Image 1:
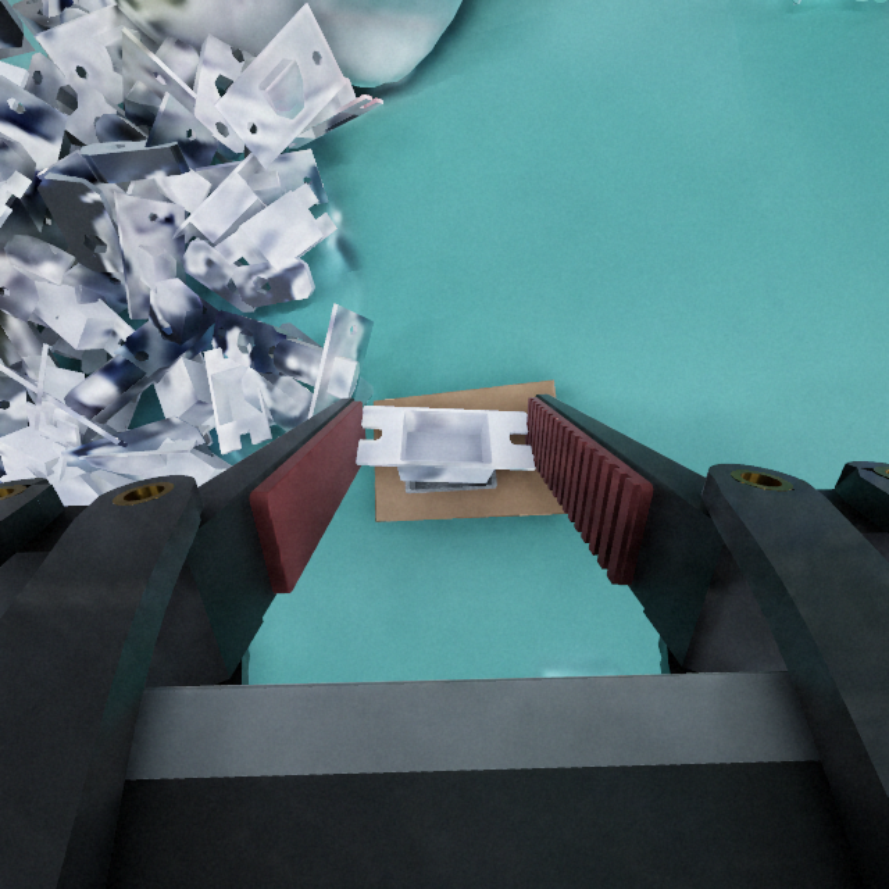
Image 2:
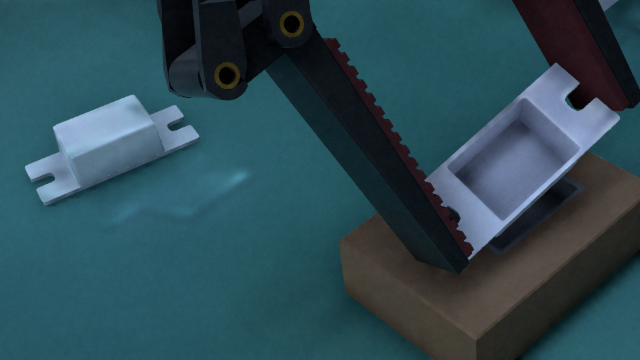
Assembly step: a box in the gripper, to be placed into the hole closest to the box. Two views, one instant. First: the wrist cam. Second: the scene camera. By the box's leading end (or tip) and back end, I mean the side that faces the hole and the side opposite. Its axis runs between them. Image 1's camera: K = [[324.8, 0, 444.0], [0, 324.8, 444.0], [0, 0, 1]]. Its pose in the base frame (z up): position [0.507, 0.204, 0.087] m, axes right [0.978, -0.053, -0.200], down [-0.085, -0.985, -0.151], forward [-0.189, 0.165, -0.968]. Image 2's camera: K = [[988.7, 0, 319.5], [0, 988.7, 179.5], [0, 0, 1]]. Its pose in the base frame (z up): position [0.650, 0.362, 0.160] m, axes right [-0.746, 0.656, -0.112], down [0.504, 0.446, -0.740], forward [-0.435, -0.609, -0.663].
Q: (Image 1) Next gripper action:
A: Swing the box's back end 14° left and 24° down in the image, pivoting on its leading end. Move the box 0.6 mm up in the image. Then slide it straight in.
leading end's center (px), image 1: (443,456)
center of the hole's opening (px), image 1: (448,457)
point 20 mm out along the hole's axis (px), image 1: (437,451)
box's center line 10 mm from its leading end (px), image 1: (445,442)
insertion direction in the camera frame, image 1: [0.20, 0.15, 0.97]
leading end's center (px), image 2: (506,175)
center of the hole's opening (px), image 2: (507,198)
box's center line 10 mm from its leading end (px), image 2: (511,163)
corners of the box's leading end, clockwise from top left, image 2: (438,184), (517,114), (574,166), (495,239)
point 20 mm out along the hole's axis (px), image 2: (508,148)
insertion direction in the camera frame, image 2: [0.11, 0.74, 0.66]
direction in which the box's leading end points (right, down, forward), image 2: [0.04, 0.34, 0.94]
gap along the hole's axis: 9.1 mm
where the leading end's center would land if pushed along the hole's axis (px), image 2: (506,197)
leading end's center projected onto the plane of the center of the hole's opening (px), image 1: (448,459)
